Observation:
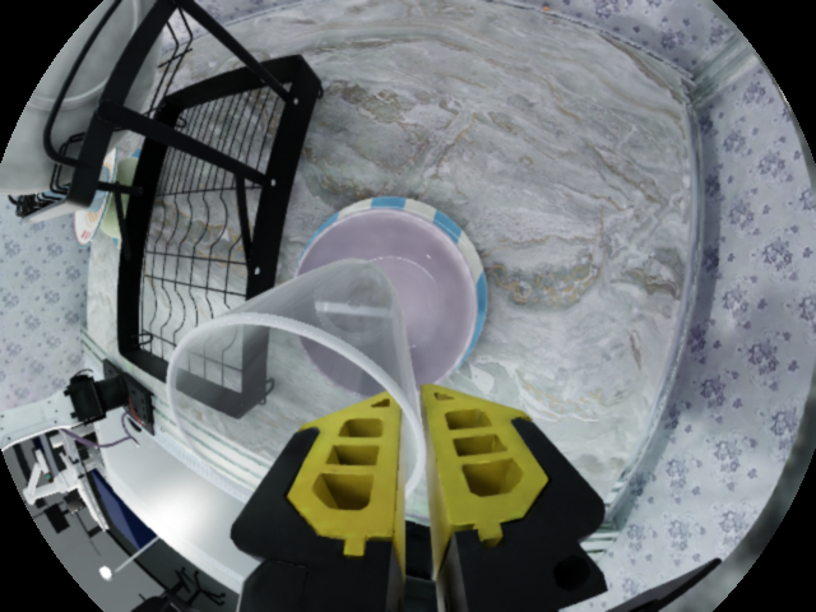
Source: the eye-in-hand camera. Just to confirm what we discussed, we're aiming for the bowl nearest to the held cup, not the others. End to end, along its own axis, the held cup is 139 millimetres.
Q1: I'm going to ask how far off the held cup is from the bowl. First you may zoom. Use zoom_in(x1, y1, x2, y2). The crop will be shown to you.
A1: zoom_in(60, 80, 490, 510)
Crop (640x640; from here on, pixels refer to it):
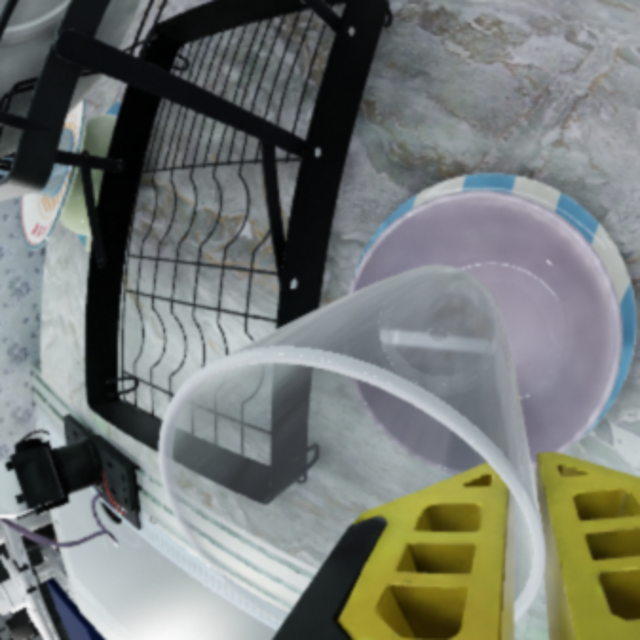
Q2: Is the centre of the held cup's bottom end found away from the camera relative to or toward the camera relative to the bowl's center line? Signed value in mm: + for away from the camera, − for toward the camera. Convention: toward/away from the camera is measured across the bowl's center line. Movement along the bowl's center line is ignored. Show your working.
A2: Leading end at (439, 328), bowl at (470, 337)
Gap along the axis ≈ 22.2 mm
Pushed straight in, it lands at (453, 325)
Its miss has a component of 14.1 px away from the camera
Scale that way ≈ 1.85 px/mm
Offset = 14.1 / 1.85 = 7.6 mm
Final answer: 7.6
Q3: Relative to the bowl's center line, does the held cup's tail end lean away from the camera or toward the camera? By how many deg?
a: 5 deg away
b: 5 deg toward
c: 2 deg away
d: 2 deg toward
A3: b
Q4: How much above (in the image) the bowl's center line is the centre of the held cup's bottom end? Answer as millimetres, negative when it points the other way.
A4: 7.9
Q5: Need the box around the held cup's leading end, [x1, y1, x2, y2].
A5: [377, 264, 504, 386]
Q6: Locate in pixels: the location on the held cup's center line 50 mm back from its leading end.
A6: (416, 371)
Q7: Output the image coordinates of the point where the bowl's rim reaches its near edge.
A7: (612, 306)
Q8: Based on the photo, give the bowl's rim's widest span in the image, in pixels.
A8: 277 px
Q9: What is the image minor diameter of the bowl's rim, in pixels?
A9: 266 px
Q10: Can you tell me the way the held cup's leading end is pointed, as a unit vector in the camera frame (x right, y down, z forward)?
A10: [0.00, -0.33, 0.94]
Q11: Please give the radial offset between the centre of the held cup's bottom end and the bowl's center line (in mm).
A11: 11.0 mm
